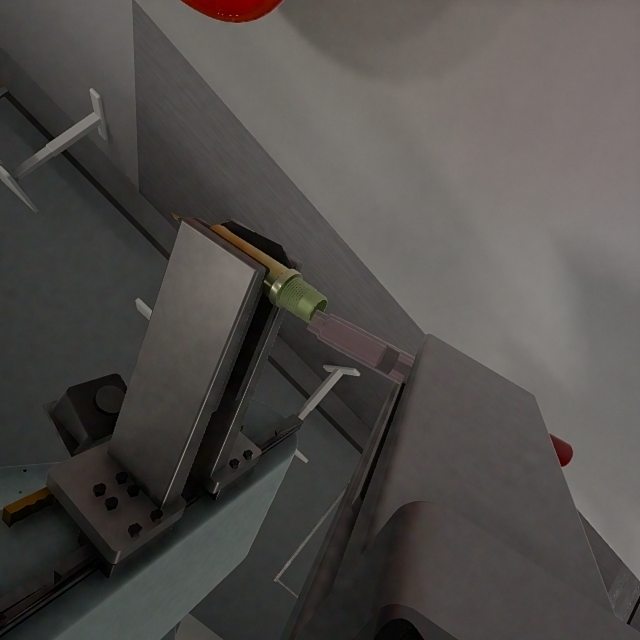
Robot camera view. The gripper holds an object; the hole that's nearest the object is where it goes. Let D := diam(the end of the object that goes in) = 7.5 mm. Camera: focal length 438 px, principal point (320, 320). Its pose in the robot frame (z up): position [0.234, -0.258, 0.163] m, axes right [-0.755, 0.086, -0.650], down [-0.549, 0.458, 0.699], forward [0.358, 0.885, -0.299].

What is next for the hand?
Tilt the object's back end 7° toward the bottom of the picture and 20° nearer to the camera, pivoting on its leading end. Shift the object 2.7 mm toward the top of the picture and 6.7 mm further from the camera. Then guide it straight in.

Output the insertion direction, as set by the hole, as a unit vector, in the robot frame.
[1.00, 0.00, 0.01]

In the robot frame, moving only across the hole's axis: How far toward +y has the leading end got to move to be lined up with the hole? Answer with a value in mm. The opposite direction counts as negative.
5.4

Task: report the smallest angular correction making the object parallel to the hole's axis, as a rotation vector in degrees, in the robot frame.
[0, 13, 16]

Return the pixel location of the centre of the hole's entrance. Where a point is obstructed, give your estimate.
(318, 311)

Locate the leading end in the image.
(311, 319)

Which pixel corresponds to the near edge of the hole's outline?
(314, 307)

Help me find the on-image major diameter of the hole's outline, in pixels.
27 px

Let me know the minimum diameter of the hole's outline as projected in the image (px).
10 px

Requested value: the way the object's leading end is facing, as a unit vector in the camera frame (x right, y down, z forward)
[-0.88, -0.48, 0.02]

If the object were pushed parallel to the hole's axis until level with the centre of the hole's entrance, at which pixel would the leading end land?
(304, 313)

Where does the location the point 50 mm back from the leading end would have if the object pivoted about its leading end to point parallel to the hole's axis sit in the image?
(492, 448)
